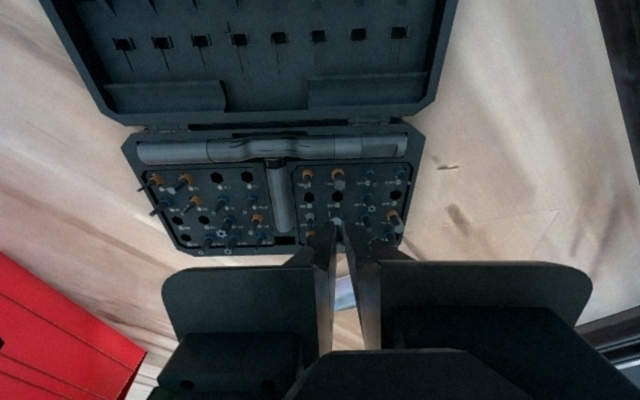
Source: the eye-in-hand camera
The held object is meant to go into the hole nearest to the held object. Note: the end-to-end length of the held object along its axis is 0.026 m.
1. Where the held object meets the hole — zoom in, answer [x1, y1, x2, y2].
[280, 160, 380, 260]
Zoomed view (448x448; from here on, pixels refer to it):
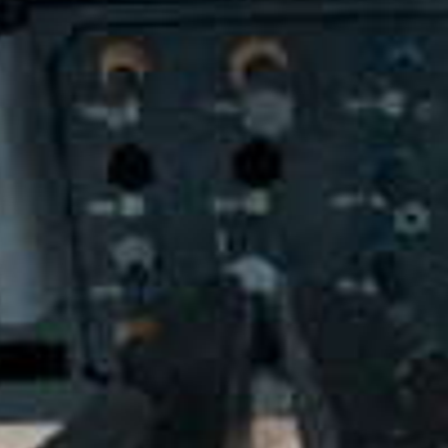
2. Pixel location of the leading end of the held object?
(244, 229)
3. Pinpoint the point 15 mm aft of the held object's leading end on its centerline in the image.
(254, 306)
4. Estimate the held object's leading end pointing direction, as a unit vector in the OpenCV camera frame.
[-0.02, -0.57, 0.82]
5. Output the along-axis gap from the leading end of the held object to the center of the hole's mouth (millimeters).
9
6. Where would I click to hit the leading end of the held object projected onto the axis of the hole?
(263, 197)
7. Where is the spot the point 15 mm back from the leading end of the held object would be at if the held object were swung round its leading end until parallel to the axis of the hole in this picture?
(252, 300)
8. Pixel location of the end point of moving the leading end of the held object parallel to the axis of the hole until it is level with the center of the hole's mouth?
(240, 195)
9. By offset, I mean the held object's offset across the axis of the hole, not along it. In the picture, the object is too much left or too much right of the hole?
Too much left
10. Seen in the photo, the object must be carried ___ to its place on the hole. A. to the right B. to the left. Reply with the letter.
A
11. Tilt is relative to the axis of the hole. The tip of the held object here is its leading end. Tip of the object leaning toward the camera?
Yes
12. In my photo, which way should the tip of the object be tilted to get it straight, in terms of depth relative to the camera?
Away from the camera
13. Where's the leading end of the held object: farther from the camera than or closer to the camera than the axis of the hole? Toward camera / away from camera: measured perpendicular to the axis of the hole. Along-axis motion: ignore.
farther
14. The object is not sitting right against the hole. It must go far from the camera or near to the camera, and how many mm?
Near to the camera, by 5 mm.
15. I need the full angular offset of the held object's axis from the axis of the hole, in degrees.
4.2
